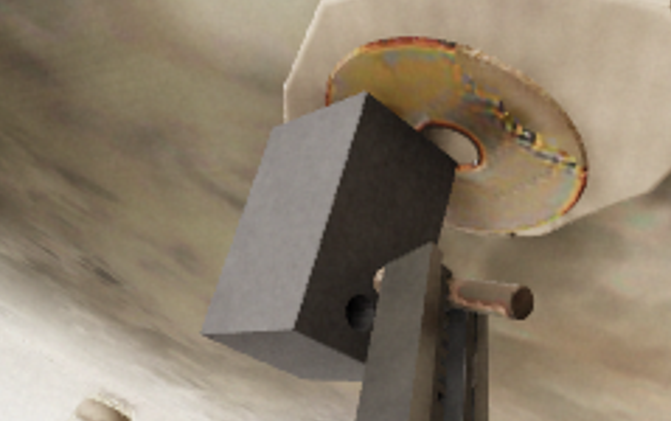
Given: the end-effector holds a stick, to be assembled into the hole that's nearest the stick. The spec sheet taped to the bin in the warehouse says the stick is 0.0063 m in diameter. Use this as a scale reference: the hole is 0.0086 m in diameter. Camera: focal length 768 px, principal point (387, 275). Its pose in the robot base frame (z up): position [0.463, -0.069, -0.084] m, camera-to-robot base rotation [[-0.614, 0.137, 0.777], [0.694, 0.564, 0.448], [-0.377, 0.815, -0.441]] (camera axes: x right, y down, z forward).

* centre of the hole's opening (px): (360, 313)
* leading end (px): (384, 281)
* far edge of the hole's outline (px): (374, 311)
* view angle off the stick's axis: 36°
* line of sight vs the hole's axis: 41°
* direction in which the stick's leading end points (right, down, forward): [-0.58, -0.08, 0.81]
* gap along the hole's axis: 5.8 mm
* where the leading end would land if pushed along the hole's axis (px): (367, 283)
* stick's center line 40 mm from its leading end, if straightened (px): (526, 264)
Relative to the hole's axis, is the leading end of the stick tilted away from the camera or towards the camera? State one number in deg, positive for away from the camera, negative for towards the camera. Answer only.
7
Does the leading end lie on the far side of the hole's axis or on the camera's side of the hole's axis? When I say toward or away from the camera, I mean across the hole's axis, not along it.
far side
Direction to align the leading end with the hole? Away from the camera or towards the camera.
towards
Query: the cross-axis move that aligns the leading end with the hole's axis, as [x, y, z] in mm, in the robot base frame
[0.2, 1.8, 7.1]
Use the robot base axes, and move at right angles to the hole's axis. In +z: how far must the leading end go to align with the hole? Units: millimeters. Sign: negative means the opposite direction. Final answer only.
7.1
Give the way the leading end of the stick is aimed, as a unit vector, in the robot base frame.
[0.97, -0.09, -0.21]
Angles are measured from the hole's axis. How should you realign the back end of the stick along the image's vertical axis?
Tilt it up
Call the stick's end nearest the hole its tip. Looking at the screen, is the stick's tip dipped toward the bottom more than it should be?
No
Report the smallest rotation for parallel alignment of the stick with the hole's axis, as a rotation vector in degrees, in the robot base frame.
[-1, -12, 0]
